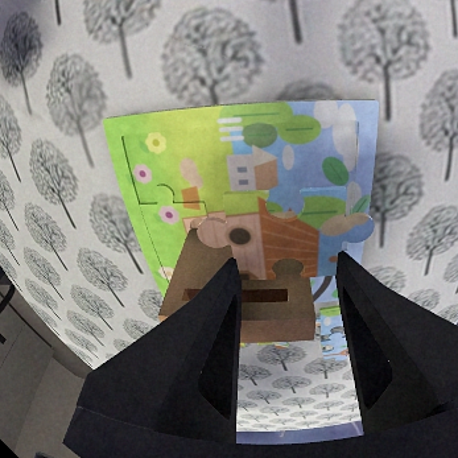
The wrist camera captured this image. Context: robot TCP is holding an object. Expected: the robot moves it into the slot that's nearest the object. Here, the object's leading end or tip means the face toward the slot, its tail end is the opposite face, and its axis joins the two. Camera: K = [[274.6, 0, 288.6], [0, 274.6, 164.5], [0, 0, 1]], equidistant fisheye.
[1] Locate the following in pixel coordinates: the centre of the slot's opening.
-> (234, 296)
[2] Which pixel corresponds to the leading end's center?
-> (288, 277)
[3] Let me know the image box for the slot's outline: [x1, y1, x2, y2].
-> [181, 288, 288, 301]
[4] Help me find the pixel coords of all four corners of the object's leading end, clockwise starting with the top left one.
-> (238, 276), (337, 272), (338, 276), (238, 280)
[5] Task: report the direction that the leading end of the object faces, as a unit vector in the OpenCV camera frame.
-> [0.01, 0.91, 0.41]
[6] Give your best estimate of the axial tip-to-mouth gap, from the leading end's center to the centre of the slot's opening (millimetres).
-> 10.4
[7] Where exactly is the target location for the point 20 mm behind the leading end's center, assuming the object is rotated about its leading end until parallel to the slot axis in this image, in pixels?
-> (287, 241)
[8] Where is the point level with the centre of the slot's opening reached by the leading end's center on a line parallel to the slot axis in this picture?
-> (288, 292)
